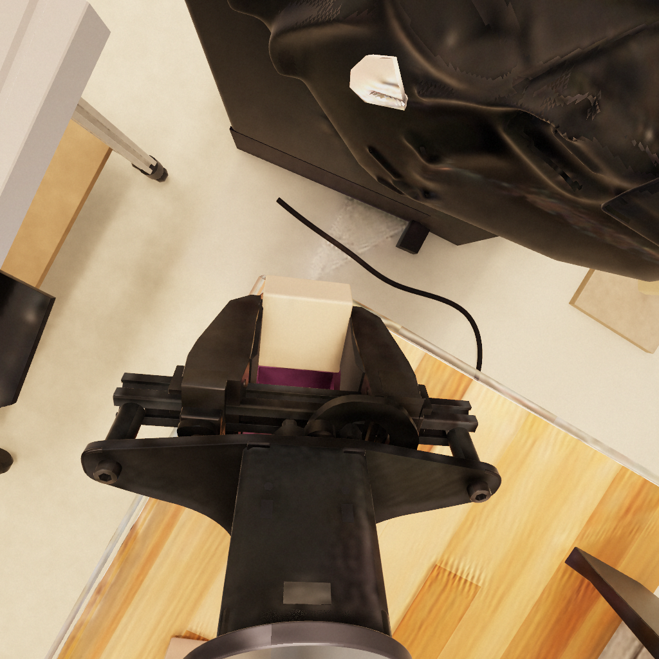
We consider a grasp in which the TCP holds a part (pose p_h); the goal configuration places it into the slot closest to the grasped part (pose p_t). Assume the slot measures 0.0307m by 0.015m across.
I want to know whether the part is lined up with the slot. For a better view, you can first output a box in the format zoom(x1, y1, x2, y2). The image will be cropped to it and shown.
zoom(220, 280, 380, 440)
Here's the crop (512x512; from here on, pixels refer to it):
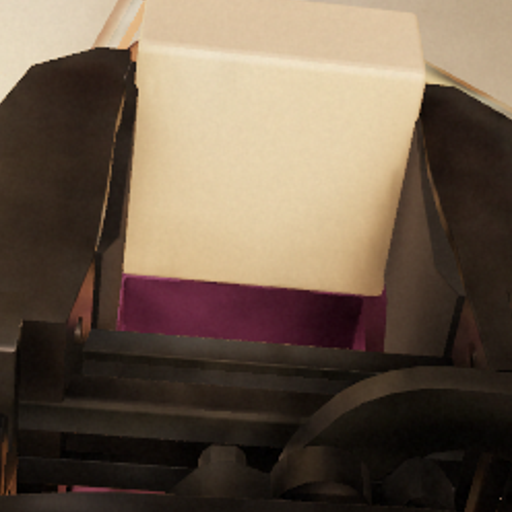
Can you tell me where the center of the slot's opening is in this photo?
(242, 331)
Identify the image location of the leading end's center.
(253, 251)
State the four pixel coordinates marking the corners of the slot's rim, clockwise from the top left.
(124, 276), (363, 297), (366, 387), (112, 367)
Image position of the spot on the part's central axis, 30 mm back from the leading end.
(284, 31)
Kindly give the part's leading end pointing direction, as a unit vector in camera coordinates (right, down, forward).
[-0.15, 0.82, 0.55]
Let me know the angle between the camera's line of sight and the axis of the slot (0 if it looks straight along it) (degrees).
42 degrees
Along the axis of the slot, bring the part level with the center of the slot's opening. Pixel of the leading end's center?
(242, 328)
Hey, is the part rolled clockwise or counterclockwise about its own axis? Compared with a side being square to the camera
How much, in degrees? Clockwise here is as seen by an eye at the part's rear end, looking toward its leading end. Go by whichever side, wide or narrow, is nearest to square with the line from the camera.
Counterclockwise, 4 degrees
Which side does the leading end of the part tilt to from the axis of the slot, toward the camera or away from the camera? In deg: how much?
Toward, 7 degrees
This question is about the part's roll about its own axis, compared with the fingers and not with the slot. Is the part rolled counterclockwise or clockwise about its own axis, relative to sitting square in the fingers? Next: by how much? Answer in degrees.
0 degrees
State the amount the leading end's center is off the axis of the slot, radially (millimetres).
0.4 mm
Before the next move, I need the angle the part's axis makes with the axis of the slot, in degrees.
7 degrees
